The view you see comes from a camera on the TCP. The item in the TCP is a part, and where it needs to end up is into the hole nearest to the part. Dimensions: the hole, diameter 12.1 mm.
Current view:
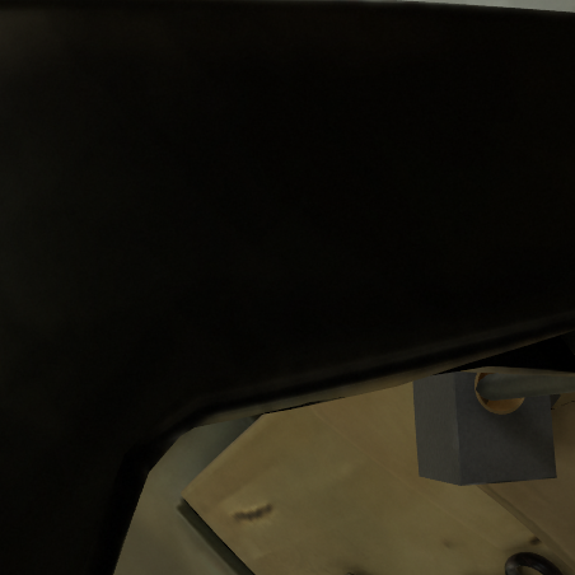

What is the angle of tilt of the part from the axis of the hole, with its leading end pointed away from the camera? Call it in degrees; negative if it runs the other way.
-5.7
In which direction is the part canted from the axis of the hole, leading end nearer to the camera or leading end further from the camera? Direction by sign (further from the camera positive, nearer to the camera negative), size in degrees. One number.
-5.7
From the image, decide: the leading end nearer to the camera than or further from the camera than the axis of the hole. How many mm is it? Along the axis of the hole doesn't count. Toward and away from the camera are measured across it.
nearer, 6.5 mm
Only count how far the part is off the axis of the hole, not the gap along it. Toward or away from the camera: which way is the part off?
Toward the camera
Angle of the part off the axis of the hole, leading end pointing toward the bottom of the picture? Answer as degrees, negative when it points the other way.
0.7
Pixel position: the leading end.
(478, 389)
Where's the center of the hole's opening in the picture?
(500, 386)
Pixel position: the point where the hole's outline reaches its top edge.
(497, 361)
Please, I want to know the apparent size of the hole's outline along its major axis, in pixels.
50 px
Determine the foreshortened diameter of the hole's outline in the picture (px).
45 px
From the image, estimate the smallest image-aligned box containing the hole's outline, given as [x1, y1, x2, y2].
[477, 361, 523, 411]
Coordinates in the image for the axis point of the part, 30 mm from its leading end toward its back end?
(541, 380)
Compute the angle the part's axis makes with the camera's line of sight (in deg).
26.2°
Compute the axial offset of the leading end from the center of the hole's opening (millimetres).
1.6 mm
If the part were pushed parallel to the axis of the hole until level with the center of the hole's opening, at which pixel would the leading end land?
(476, 389)
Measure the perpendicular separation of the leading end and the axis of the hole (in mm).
6.5 mm
